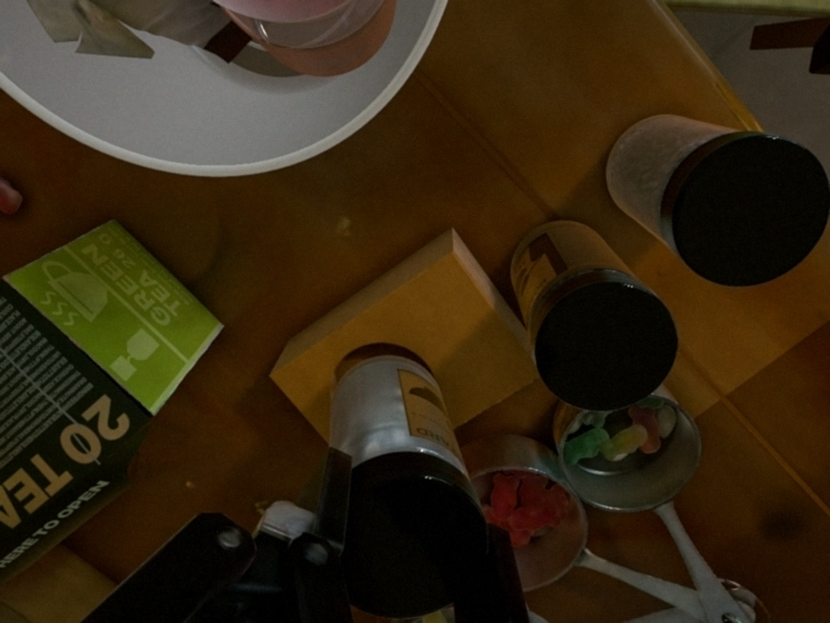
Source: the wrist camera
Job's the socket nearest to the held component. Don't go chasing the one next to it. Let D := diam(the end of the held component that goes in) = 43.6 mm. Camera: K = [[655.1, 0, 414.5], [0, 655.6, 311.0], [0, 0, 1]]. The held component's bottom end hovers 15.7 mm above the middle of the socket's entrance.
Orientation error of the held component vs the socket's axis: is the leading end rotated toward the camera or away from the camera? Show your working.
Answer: Leading end at [386, 405]
50 mm back along its center line: [395, 471]
If it were straight, that would be at [373, 481]
The difference has a component of 12.1 px toward the camera
At about 2.63 px/mm, that's 12.1 / 2.63 = 4.6 mm
Its tail end leans asin(4.6 / 50) = 5° that way, so its leading end points away from the camera
So: Away
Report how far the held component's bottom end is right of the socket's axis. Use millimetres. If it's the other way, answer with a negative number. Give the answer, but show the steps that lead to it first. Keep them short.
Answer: Leading end at [386, 405], socket at [383, 391]
Gap along the axis ≈ 15.7 mm
Pushed straight in, it lands at [389, 387]
Its miss has a component of 5.5 px right
Scale that way ≈ 2.4 px/mm
Offset = 5.5 / 2.4 = 2.3 mm
So: 2.3
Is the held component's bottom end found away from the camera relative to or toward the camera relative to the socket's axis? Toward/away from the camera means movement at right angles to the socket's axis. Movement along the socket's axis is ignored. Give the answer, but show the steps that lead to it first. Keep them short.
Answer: Leading end at [386, 405], socket at [383, 391]
Gap along the axis ≈ 15.7 mm
Pushed straight in, it lands at [389, 387]
Its miss has a component of 5.6 px toward the camera
Scale that way ≈ 2.14 px/mm
Offset = 5.6 / 2.14 = 2.6 mm
So: Toward
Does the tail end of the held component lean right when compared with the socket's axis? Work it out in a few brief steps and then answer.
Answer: Leading end at [386, 405]
50 mm back along its center line: [395, 471]
If it were straight, that would be at [373, 481]
The difference has a component of 19.2 px right
At about 3.12 px/mm, that's 19.2 / 3.12 = 6.2 mm
Its tail end leans asin(6.2 / 50) = 7° that way, so its leading end points left
So: Yes
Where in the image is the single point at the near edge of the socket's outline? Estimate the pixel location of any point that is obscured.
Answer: [391, 343]
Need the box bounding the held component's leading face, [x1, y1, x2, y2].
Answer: [331, 354, 440, 454]
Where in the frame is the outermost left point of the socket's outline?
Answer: [330, 382]
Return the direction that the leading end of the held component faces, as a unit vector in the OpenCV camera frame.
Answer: [-0.10, -0.29, 0.95]
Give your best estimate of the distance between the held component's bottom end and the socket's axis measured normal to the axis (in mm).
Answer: 3.5 mm
